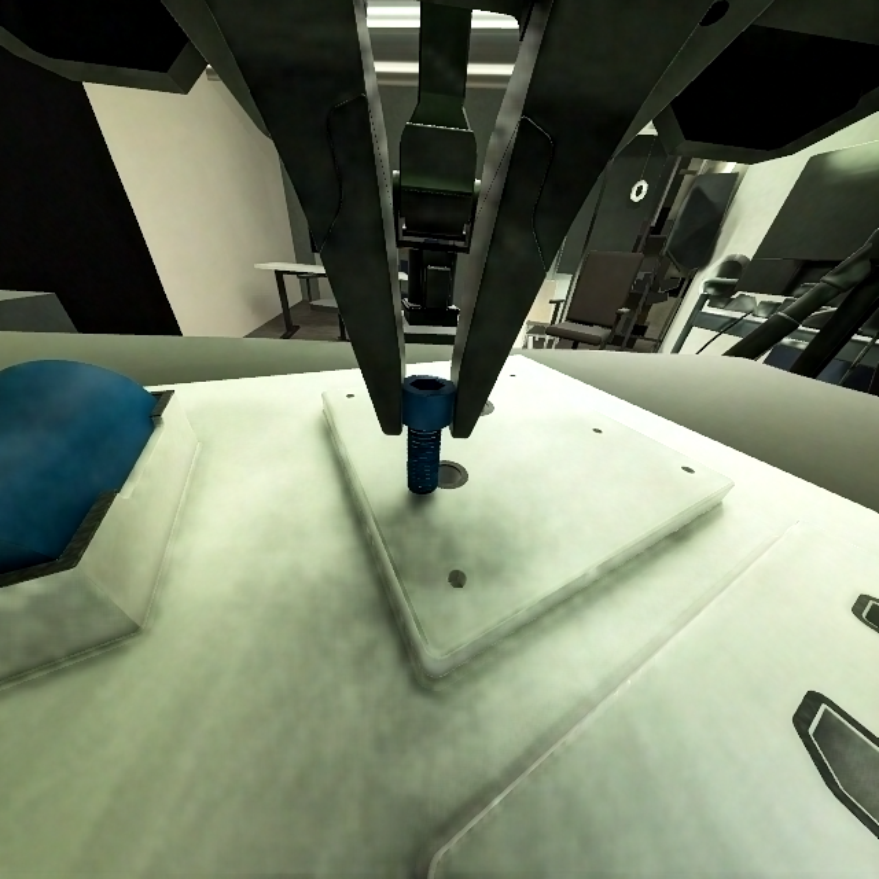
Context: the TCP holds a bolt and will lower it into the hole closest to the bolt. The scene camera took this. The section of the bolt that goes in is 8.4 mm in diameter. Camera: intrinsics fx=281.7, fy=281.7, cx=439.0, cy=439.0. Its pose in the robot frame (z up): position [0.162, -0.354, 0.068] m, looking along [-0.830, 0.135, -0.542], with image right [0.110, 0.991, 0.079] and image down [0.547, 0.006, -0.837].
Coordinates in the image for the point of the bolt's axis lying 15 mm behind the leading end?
(425, 438)
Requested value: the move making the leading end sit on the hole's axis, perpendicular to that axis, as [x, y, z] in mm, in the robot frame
[-5.6, 7.4, 0.0]
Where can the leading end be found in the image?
(422, 485)
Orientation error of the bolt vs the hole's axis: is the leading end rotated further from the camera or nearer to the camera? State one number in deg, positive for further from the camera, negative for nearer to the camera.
-0.9
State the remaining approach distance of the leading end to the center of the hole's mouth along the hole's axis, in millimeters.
0.7 mm
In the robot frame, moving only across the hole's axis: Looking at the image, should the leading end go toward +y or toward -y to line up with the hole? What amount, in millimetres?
7.4 mm +y
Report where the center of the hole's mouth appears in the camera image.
(446, 473)
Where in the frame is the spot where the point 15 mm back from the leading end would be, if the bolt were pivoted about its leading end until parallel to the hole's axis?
(425, 439)
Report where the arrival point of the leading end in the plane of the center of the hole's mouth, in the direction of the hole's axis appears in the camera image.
(422, 487)
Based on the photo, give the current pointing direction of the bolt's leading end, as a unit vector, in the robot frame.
[0.02, 0.00, -1.00]
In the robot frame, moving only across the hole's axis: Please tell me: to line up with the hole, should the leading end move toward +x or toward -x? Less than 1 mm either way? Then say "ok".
-x
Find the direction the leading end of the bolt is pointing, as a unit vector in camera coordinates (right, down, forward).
[-0.08, 0.85, 0.53]
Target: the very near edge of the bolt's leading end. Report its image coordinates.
(420, 496)
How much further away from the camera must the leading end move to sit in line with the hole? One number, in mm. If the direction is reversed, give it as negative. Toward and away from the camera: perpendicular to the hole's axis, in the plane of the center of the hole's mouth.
6.7
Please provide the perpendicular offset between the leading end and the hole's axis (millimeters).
9.3
